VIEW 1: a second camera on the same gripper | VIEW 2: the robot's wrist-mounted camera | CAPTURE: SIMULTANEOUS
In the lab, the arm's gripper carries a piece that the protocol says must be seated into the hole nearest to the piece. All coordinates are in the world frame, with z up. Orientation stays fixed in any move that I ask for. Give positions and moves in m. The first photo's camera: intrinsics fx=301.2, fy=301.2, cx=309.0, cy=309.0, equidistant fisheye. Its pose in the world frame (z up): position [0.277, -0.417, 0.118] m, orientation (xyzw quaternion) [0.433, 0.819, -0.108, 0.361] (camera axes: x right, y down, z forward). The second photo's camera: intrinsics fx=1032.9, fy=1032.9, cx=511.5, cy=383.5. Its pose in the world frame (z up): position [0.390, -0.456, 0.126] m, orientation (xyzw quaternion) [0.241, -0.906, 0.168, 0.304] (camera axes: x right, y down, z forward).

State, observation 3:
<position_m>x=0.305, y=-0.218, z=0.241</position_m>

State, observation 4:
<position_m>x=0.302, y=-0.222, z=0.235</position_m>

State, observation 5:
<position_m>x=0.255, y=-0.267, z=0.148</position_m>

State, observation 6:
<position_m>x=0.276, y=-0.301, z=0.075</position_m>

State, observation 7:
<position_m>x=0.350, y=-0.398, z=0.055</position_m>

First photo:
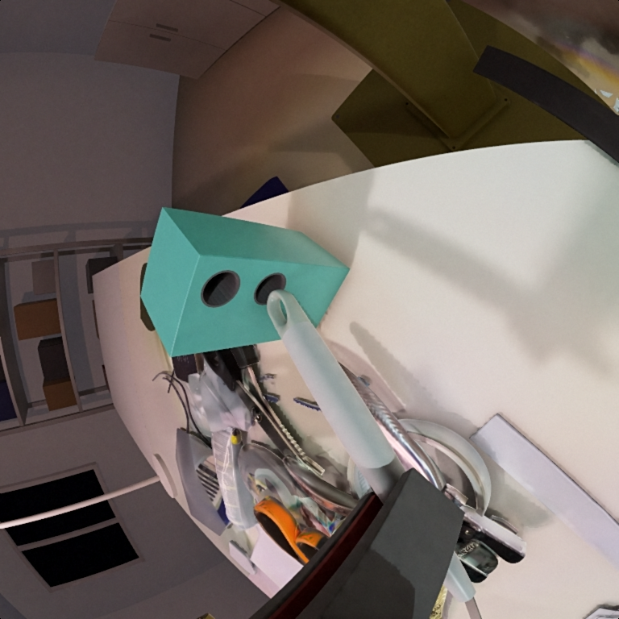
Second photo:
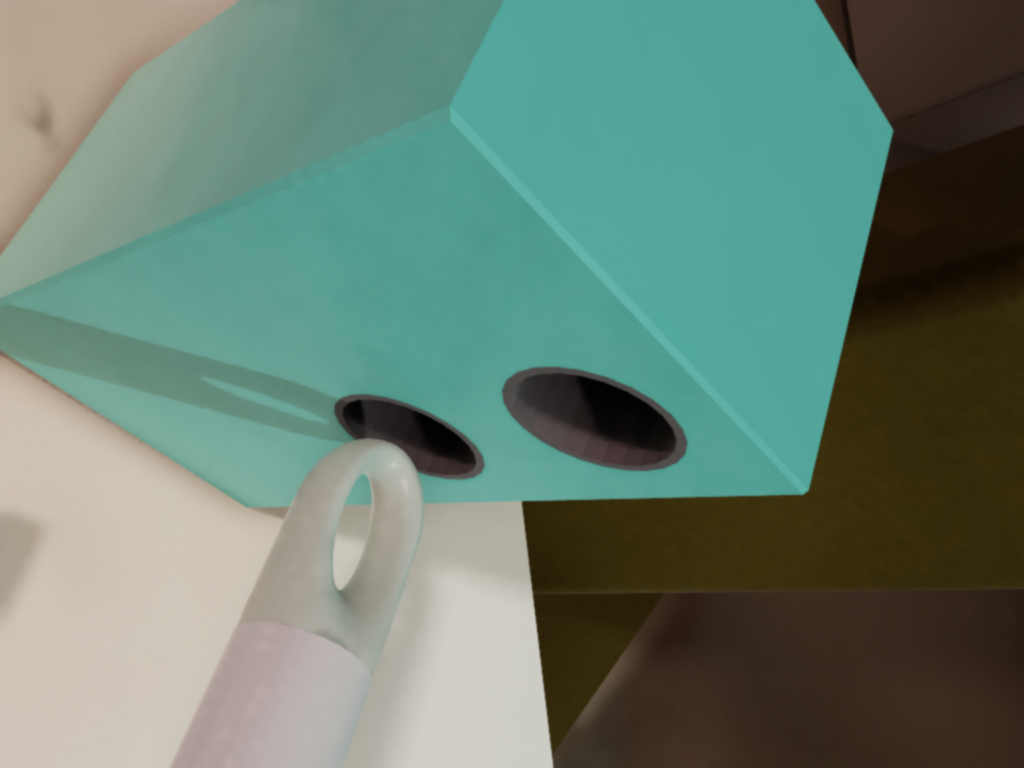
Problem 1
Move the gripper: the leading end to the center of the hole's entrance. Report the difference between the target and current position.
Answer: x=-0.001, y=-0.002, z=0.001
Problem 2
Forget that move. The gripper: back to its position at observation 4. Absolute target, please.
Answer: x=0.302, y=-0.222, z=0.235
